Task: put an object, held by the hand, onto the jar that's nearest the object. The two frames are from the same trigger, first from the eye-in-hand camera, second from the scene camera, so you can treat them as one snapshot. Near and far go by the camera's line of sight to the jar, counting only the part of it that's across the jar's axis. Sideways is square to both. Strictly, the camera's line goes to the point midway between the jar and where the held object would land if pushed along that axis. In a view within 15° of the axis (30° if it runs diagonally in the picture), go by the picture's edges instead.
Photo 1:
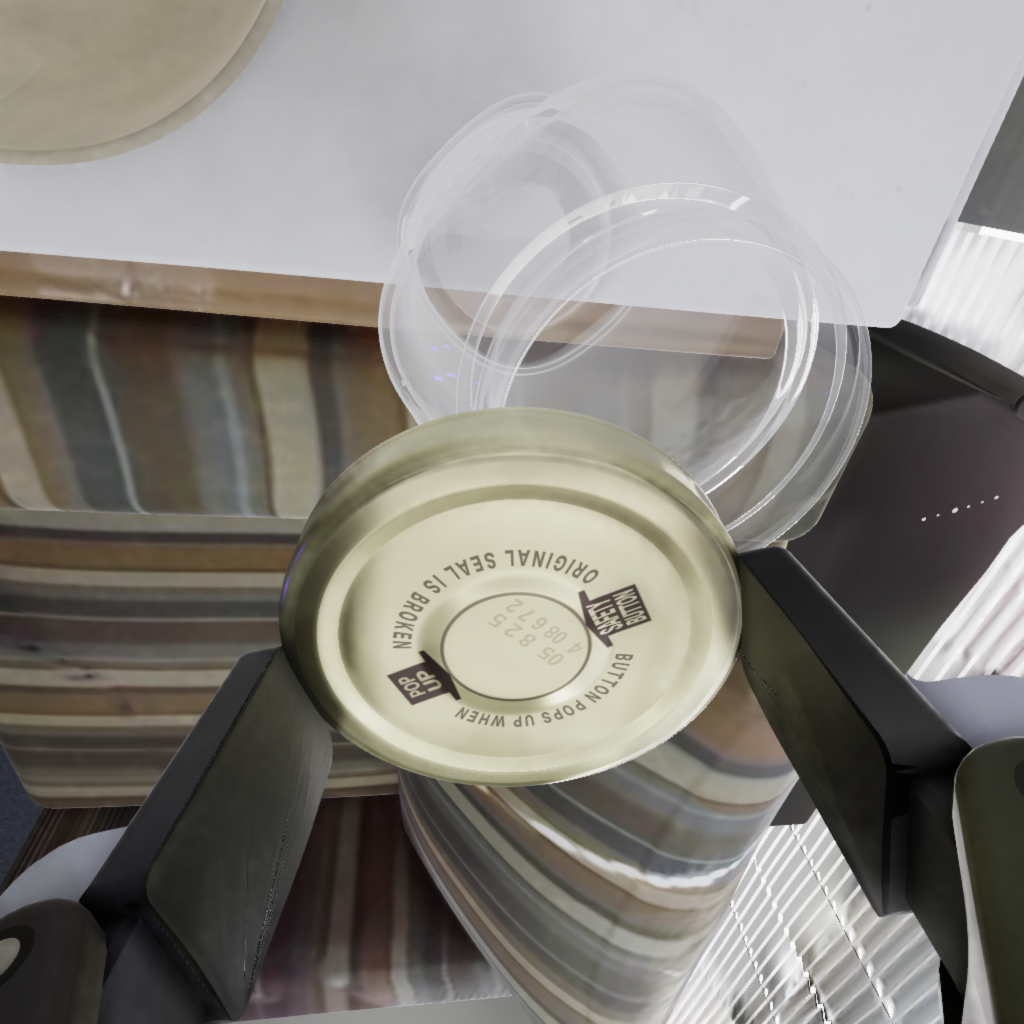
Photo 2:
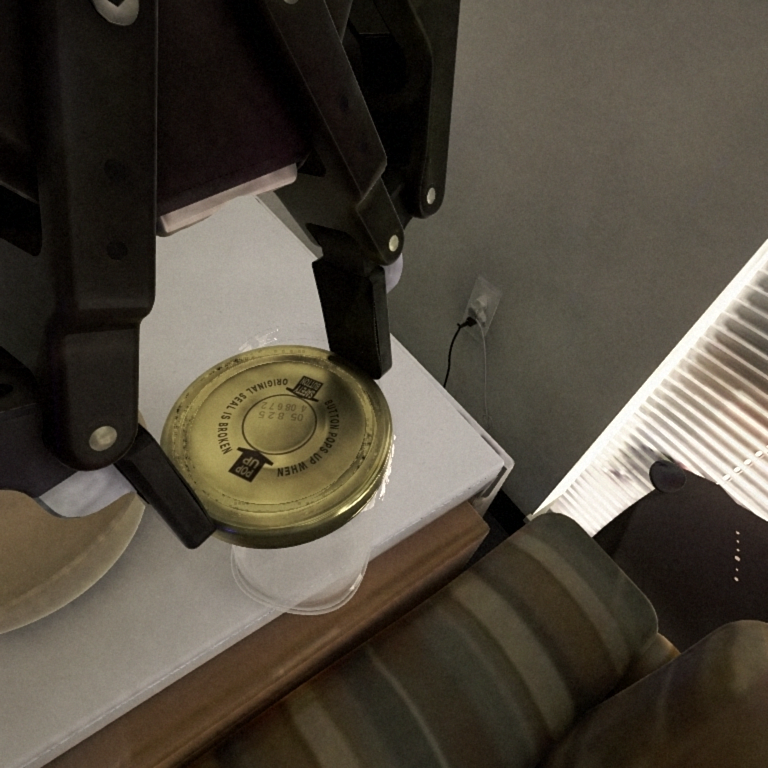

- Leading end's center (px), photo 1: (513, 605)
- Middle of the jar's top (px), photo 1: (680, 437)
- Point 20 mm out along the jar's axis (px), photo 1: (741, 513)
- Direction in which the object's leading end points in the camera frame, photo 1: [-0.03, -0.54, 0.84]
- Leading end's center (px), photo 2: (283, 440)
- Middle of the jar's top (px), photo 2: (305, 370)
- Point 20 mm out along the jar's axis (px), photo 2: (304, 329)
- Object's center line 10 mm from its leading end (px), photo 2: (279, 422)
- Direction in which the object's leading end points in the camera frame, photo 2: [-0.06, 0.65, 0.76]
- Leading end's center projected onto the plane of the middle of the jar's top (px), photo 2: (284, 448)
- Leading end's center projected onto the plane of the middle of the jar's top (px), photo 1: (510, 587)
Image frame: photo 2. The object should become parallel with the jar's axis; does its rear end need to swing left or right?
Right
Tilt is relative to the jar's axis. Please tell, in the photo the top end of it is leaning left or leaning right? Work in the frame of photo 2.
left
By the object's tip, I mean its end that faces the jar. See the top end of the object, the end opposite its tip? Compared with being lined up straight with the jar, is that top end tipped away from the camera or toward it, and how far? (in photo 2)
Toward the camera, 2 degrees.
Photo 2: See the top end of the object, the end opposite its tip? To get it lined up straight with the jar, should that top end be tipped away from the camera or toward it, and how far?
Away from the camera, 2 degrees.
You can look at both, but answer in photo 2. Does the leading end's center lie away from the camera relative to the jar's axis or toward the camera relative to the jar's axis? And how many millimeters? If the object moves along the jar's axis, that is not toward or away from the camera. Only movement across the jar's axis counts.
Toward, 35 mm
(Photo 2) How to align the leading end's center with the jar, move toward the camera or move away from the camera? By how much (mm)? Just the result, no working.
Away, 35 mm
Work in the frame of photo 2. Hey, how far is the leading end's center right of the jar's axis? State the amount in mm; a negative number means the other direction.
-8
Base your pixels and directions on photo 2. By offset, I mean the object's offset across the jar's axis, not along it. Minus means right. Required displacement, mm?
-8 mm
